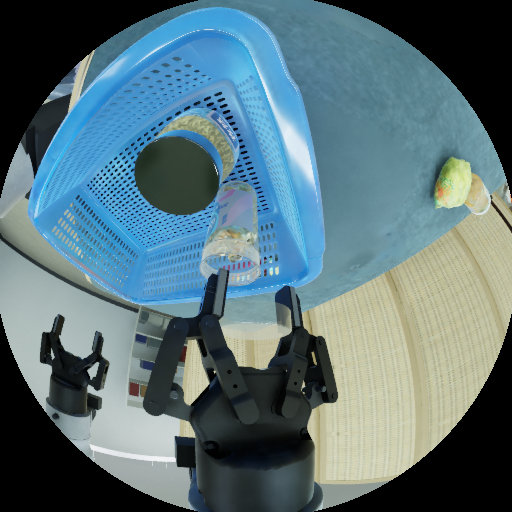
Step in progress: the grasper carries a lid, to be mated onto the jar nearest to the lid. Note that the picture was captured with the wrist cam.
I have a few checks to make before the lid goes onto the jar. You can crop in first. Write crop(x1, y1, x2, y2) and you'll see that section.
crop(140, 210, 330, 400)
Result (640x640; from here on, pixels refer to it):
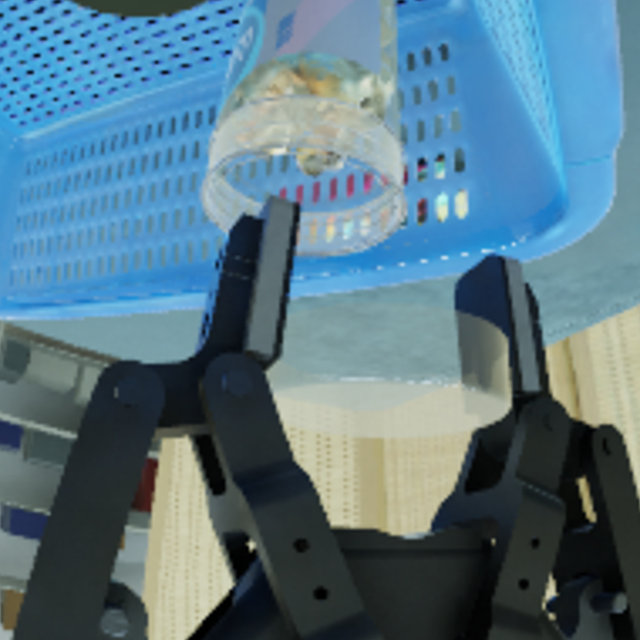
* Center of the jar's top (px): x=302, y=209
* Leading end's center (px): x=384, y=351
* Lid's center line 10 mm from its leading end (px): x=384, y=393
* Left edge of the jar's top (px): x=201, y=205
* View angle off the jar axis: 58°
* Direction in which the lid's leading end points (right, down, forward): [0.02, -0.79, 0.61]
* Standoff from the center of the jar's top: 40.4 mm
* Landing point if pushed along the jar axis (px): x=383, y=200
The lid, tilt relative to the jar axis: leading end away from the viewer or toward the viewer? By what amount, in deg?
0°
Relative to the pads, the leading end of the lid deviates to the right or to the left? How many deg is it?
1° right
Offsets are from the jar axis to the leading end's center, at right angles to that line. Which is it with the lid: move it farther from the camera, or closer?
Move it farther from the camera, 5.7 mm.
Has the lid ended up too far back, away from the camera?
No
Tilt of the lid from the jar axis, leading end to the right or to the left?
Right
